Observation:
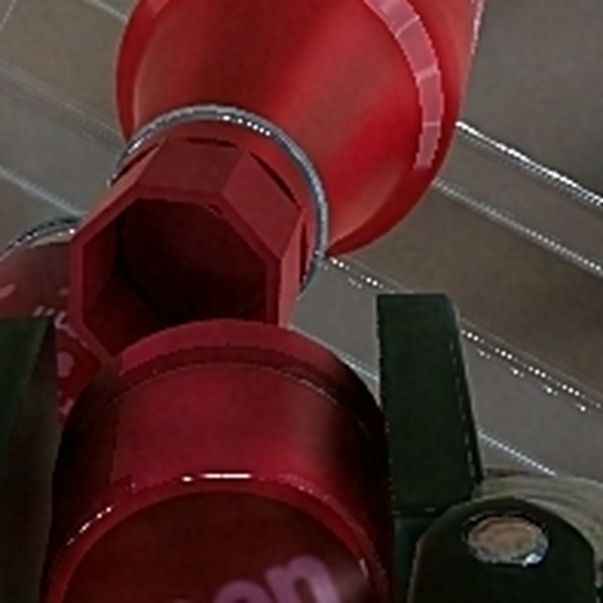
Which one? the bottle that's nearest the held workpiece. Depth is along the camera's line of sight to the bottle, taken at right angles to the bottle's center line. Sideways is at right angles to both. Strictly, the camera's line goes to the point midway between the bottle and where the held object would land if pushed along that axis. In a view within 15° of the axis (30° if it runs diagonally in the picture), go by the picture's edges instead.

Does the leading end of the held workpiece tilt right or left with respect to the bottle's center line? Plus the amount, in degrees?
13.2° left

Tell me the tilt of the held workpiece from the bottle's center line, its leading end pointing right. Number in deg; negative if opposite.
-13.2

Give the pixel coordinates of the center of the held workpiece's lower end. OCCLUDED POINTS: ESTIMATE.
(225,468)

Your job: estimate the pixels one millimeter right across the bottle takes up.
9.7

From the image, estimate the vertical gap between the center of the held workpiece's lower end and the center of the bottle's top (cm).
2.65

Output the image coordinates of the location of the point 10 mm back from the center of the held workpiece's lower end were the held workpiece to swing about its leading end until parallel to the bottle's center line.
(198,538)

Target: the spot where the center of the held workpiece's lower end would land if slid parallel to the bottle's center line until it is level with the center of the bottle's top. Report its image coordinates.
(282,324)

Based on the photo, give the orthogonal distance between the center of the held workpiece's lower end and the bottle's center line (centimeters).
1.17
